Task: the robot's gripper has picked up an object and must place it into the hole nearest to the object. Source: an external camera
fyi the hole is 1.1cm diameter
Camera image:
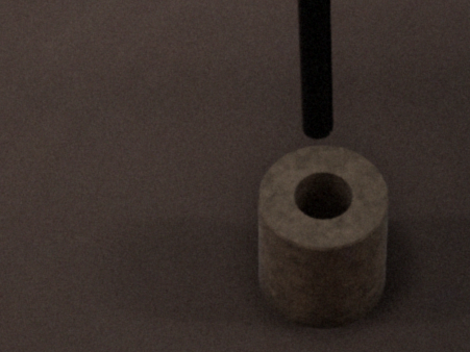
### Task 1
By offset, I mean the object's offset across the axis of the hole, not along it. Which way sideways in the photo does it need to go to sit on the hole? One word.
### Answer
right
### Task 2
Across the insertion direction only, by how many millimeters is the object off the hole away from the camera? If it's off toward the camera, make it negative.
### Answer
+4 mm
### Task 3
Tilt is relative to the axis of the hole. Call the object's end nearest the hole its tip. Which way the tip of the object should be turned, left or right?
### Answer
It should be turned to the left.
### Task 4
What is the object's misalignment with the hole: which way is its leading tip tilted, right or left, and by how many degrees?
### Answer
Right, 2 degrees
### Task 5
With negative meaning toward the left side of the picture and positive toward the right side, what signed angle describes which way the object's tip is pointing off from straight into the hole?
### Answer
+2°
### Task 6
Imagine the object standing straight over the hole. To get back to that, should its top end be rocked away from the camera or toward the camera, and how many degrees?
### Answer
Toward the camera, 2 degrees.
